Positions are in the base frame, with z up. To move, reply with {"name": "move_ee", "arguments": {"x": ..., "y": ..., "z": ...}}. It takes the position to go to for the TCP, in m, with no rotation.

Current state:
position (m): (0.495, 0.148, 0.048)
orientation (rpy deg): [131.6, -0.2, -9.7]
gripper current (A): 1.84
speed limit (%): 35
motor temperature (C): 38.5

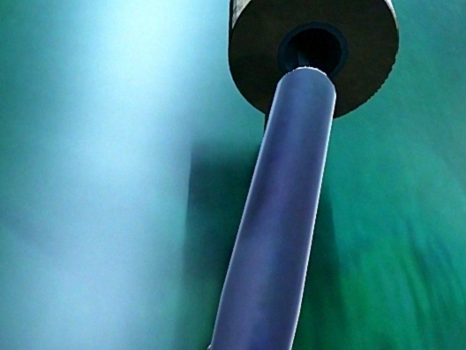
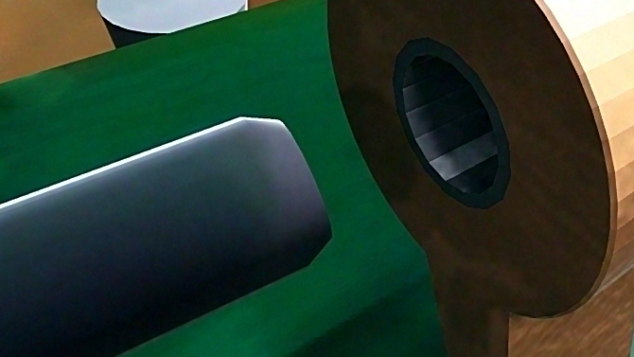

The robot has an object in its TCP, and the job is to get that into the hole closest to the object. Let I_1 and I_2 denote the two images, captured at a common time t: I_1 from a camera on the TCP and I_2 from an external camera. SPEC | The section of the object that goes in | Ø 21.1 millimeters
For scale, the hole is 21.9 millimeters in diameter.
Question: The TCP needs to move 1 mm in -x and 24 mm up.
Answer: {"name": "move_ee", "arguments": {"x": 0.494, "y": 0.148, "z": 0.072}}
